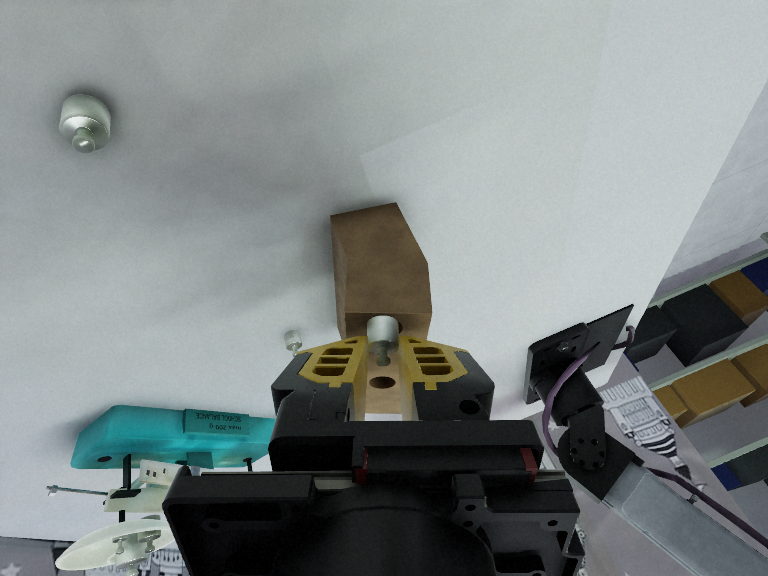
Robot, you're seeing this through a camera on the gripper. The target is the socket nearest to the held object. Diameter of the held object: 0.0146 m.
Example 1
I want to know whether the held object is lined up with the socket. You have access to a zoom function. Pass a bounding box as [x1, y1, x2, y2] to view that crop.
[320, 270, 420, 370]
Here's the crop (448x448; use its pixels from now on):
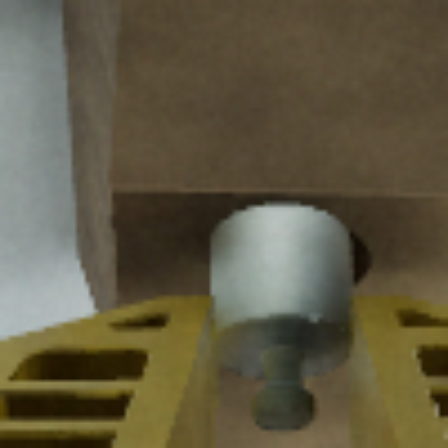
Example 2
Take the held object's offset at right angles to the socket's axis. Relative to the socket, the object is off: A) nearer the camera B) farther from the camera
A
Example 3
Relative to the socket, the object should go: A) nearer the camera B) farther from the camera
B
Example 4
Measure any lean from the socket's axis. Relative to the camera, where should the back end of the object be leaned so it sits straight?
Toward the camera
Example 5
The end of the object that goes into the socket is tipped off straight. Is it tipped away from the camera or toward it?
toward
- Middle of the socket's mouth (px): [298, 261]
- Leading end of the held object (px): [280, 237]
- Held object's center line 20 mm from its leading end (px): [283, 414]
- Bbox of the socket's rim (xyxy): [226, 220, 371, 300]
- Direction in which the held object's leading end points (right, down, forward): [-0.02, -0.82, 0.57]
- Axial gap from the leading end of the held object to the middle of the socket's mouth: 0.7 mm
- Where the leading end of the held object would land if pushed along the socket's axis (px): [280, 232]
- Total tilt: 4°
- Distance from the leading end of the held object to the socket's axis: 5.8 mm
